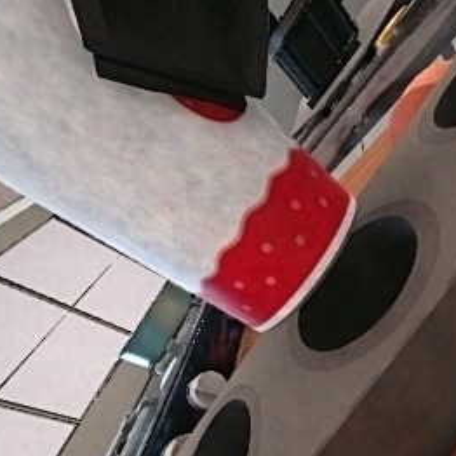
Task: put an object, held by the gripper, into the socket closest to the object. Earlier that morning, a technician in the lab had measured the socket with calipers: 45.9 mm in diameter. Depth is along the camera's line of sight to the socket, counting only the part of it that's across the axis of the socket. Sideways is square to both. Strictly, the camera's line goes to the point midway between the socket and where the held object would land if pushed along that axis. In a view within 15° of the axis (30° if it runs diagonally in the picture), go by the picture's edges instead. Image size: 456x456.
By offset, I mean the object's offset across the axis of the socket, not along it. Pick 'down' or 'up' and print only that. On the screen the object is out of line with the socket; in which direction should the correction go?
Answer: up

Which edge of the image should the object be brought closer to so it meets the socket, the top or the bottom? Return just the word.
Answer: top

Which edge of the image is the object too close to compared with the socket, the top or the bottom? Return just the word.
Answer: bottom

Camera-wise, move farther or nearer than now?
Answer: Nearer

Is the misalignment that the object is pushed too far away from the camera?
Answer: Yes

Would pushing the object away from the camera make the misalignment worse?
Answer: Yes

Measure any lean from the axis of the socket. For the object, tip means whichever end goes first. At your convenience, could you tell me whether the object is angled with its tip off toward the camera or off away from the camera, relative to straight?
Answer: Toward
